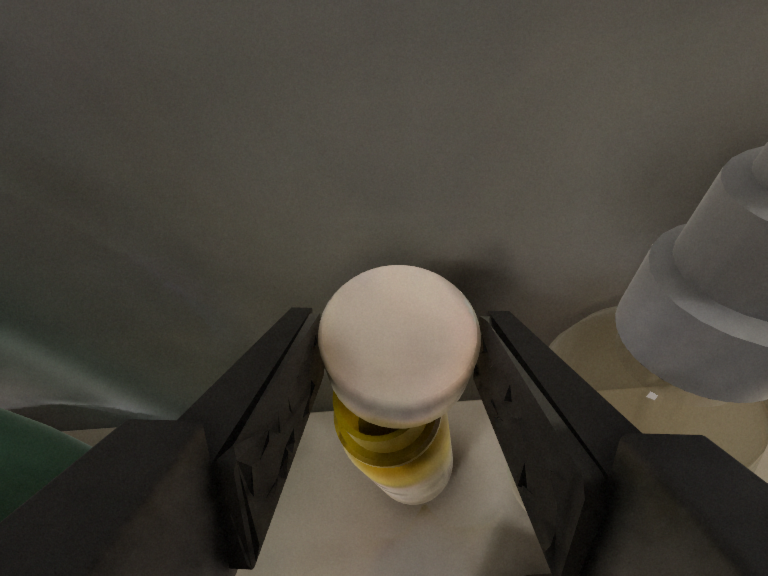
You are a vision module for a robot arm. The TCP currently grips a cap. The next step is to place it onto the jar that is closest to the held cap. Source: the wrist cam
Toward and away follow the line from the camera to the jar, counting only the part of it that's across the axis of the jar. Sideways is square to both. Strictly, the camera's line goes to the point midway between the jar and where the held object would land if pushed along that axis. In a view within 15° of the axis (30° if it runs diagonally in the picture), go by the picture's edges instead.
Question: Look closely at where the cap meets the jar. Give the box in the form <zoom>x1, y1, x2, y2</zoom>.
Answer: <zoom>240, 220, 520, 500</zoom>
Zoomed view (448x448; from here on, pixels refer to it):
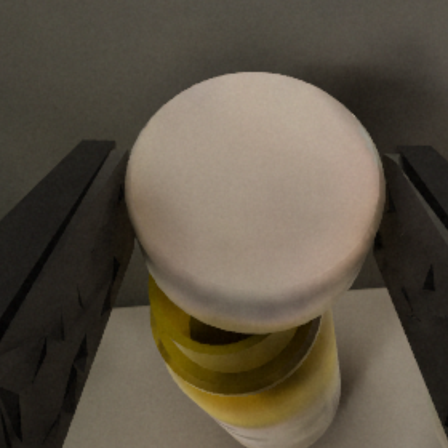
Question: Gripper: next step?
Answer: Tilt the cap's upper end 8° to the left and 8° further from the camera, pivoting on its bottom. Shift the cap 8 mm to the left and 3 mm further from the camera. Then push it straight on.
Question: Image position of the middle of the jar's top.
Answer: (221, 272)
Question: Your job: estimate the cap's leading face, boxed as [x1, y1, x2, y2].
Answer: [139, 123, 367, 336]
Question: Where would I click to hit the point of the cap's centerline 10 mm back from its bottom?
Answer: (253, 181)
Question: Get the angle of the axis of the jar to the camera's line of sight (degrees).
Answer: 26
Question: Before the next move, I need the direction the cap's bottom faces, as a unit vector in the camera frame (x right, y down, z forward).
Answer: [0.02, 0.59, 0.81]
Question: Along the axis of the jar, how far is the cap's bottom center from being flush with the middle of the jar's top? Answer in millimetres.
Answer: 19 mm
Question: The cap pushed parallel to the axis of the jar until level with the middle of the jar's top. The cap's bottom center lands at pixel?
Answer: (270, 271)
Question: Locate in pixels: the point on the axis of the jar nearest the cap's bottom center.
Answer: (195, 219)
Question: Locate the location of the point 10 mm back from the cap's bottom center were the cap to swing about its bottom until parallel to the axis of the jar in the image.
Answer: (239, 177)
